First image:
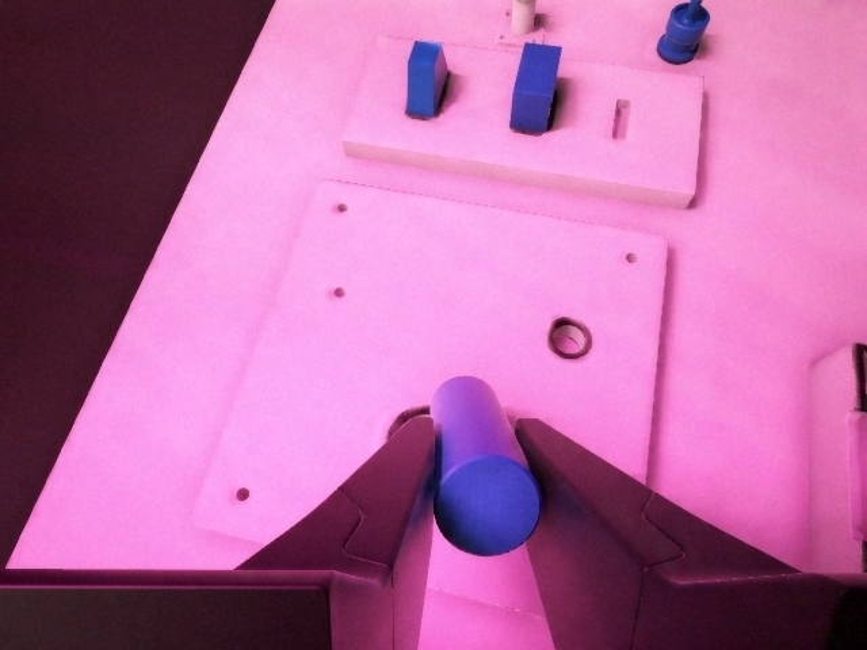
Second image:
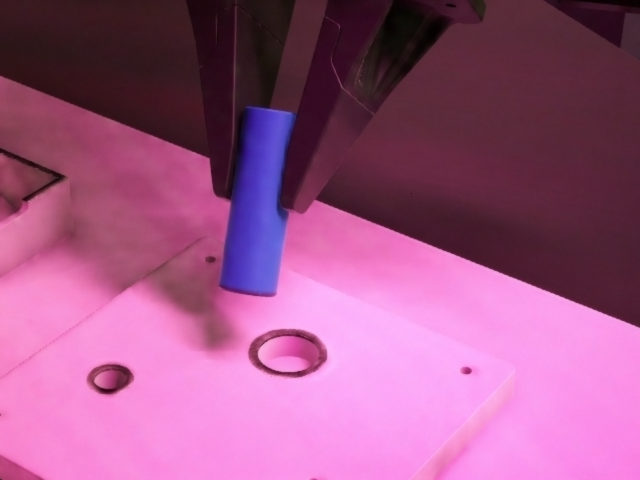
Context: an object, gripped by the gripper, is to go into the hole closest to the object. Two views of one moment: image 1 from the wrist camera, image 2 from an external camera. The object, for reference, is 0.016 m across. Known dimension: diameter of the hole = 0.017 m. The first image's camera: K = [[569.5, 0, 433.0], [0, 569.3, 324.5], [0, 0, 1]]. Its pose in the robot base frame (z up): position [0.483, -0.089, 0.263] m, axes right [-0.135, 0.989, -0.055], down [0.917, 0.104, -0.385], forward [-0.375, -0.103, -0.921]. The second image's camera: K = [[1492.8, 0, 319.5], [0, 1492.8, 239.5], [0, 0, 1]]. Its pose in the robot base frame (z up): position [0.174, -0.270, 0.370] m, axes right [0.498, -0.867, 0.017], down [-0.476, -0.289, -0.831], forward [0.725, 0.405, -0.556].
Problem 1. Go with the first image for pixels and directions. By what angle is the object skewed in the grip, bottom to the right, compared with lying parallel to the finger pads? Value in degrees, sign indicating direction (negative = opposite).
0

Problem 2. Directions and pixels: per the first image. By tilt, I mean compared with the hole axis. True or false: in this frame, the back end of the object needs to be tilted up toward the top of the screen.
True

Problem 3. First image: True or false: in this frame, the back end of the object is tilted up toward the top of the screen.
False

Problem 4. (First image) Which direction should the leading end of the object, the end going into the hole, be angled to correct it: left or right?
right

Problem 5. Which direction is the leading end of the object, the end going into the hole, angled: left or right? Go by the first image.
left

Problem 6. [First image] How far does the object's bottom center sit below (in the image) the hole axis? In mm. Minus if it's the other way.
-4.4
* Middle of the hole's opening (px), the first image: x=426, y=445
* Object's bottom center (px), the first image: x=464, y=408
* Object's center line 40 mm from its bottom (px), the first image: x=481, y=480
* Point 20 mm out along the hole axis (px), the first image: x=420, y=429
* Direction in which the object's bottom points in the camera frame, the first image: [-0.02, -0.15, 0.99]
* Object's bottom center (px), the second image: x=247, y=292
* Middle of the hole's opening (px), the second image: x=288, y=352
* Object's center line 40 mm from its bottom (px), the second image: x=269, y=145
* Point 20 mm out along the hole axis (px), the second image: x=288, y=294
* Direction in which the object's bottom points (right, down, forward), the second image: [-0.15, 0.99, 0.06]
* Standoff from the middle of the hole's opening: 20.8 mm
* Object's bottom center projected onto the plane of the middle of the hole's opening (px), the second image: x=248, y=352
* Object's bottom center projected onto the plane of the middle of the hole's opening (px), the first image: x=465, y=428
